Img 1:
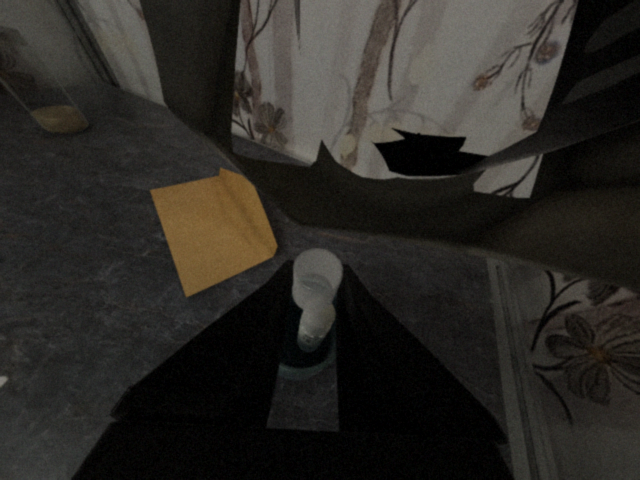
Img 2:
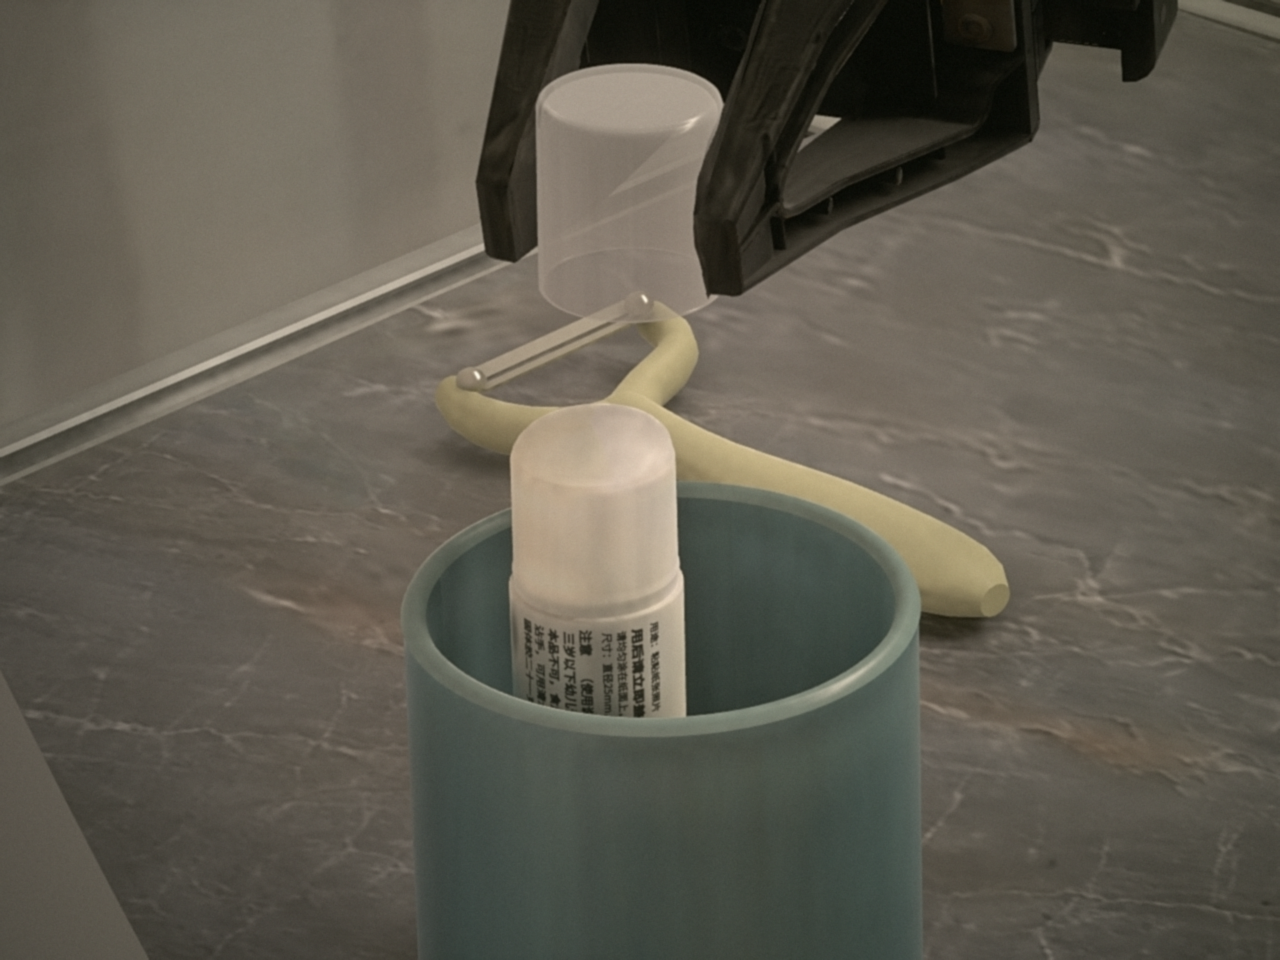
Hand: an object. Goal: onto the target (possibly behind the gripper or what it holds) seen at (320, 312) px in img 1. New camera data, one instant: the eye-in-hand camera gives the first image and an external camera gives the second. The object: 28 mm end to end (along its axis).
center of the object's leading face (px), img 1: (313, 291)
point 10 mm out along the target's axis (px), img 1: (322, 307)
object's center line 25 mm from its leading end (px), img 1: (318, 270)
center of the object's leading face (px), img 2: (631, 284)
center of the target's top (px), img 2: (596, 421)
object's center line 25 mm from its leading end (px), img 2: (629, 115)
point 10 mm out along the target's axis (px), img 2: (594, 357)
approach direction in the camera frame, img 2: [0.03, 0.89, 0.46]
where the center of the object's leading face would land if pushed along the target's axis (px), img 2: (636, 440)
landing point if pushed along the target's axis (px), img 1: (309, 305)
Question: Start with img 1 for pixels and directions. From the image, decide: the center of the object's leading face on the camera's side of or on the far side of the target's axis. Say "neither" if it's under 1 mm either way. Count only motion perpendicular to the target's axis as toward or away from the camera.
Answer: far side
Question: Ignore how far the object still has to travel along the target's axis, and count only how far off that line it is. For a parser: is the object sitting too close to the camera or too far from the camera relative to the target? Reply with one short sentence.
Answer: It is too far from the camera.
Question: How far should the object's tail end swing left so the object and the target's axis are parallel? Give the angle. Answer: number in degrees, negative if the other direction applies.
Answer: -1
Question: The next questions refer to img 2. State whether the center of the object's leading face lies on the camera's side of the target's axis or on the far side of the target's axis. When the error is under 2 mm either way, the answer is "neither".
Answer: camera's side
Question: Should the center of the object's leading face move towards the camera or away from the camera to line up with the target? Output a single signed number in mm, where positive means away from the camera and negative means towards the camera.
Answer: 7
